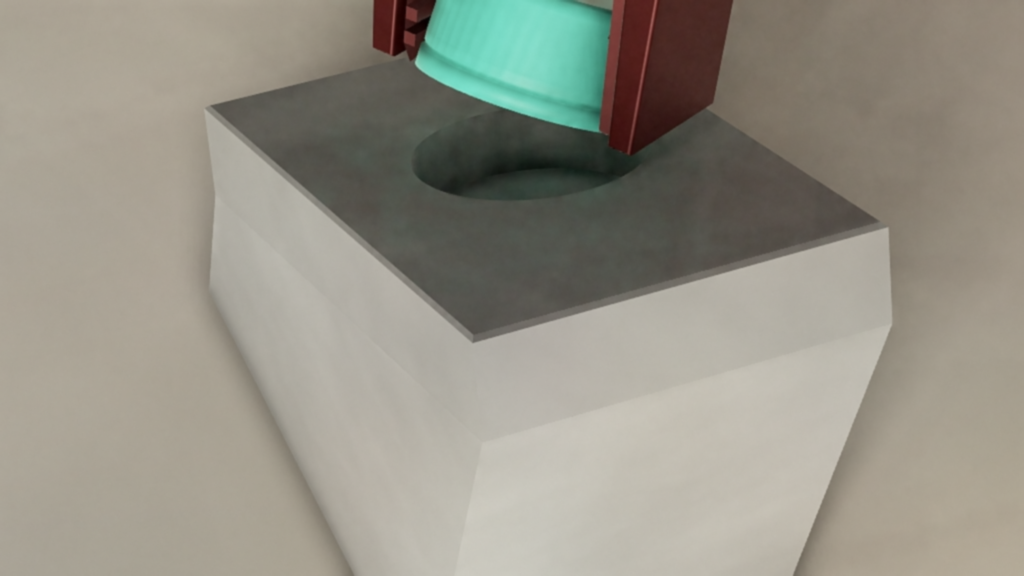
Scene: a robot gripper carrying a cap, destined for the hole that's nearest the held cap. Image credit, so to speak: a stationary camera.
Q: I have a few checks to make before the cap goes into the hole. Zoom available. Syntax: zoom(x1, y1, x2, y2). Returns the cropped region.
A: zoom(280, 0, 710, 430)
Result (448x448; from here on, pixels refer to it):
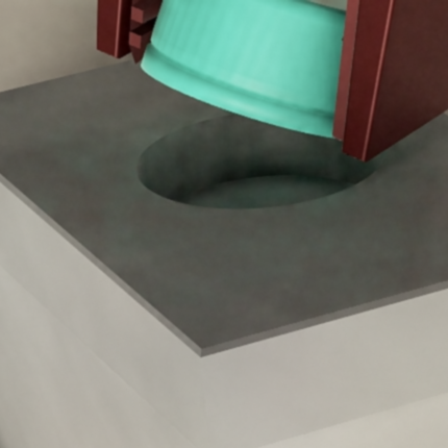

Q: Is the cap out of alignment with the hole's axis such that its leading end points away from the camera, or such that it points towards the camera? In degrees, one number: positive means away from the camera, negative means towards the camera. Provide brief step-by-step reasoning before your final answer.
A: If it were straight, the cap would be seen about 68° from end-on
It's seen about 81° from end-on
Its back end leans 81 - 68 = 13° away from the camera, so its leading end points towards the camera
Final answer: -13

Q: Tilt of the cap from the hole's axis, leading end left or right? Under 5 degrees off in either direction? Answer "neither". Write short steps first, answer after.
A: Leading end at [254, 99]
10 mm back along its center line: [275, 31]
If it were straight, that would be at [248, 32]
The difference has a component of 27.3 px right
At about 7.2 px/mm, that's 27.3 / 7.2 = 3.8 mm
Its back end leans asin(3.8 / 10) = 22° that way, so its leading end points left
Final answer: left
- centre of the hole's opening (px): [261, 158]
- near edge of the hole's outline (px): [265, 207]
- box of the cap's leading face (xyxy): [140, 60, 366, 139]
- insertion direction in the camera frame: [0.08, 0.90, 0.42]
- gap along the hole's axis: 9.1 mm
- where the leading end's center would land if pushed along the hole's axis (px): [259, 159]
